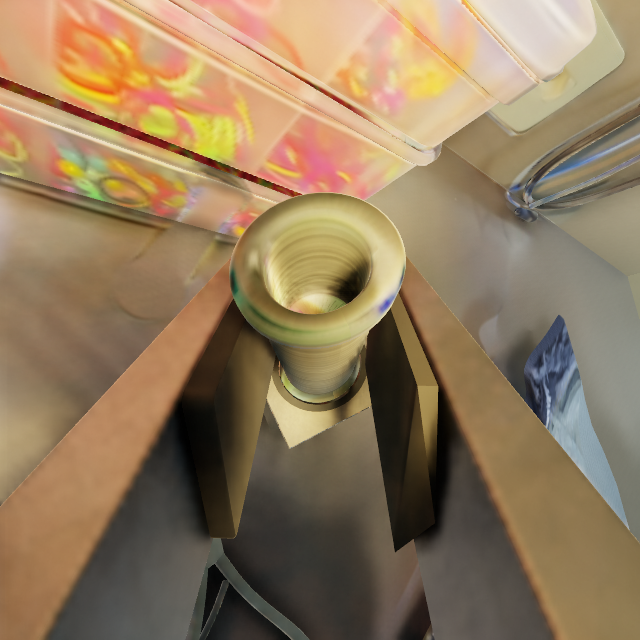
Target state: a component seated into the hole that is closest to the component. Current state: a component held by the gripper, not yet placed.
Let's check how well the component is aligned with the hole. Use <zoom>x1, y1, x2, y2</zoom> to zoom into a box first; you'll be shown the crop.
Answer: <zoom>240, 220, 430, 410</zoom>
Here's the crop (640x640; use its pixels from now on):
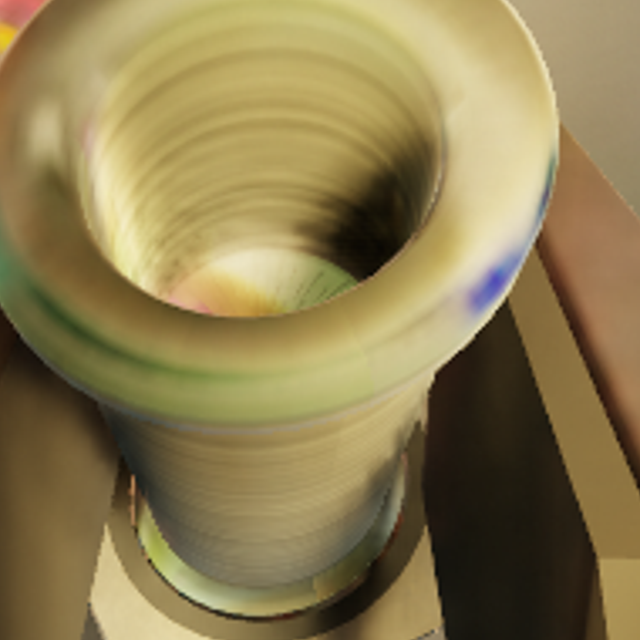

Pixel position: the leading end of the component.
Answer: [268, 485]

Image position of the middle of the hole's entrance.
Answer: [270, 487]

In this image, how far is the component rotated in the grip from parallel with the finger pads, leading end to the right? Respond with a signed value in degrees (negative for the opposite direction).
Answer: 1

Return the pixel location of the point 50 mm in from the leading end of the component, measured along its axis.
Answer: [228, 246]

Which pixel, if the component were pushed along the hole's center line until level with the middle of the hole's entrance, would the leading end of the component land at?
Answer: [264, 488]

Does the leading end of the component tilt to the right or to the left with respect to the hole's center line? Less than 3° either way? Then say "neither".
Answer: right

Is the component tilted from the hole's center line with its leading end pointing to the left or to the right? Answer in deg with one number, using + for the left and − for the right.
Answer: -5

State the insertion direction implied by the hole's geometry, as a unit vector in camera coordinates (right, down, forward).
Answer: [-0.06, 0.16, 0.98]

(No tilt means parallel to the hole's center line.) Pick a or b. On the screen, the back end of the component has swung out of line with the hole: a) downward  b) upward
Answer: b

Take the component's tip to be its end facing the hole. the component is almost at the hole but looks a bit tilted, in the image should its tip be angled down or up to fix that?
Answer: its tip should be angled up.

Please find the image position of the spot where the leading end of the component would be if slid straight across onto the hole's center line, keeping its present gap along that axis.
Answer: [274, 485]

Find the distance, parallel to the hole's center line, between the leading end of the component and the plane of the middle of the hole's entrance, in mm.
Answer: Hard to tell from nearly end-on: probably 0 to 11 mm. A side view would settle it.

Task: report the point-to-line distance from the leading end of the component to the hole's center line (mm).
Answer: 0.5 mm
